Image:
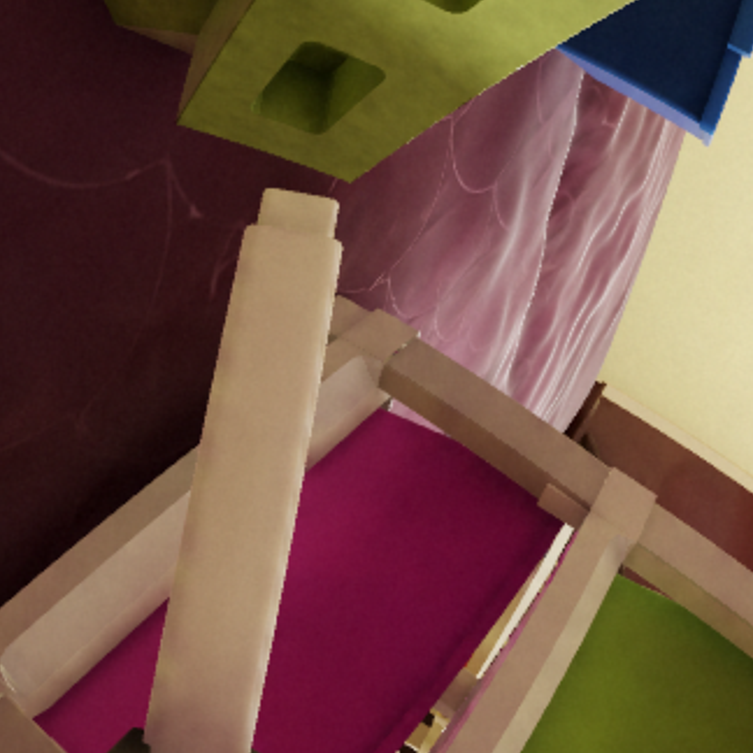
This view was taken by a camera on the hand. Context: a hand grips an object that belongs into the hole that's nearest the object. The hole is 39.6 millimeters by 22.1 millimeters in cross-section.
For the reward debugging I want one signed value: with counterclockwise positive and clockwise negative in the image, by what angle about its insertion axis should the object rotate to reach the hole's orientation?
-21°

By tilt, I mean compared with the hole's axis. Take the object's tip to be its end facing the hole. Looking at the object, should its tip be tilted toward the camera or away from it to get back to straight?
toward

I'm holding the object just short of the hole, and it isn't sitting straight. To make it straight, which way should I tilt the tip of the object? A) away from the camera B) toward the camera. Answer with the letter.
B

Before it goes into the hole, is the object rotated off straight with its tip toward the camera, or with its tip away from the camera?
It's rotated with its tip away from the camera.

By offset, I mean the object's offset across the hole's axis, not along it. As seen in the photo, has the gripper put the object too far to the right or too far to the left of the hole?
It has put it too far to the right.
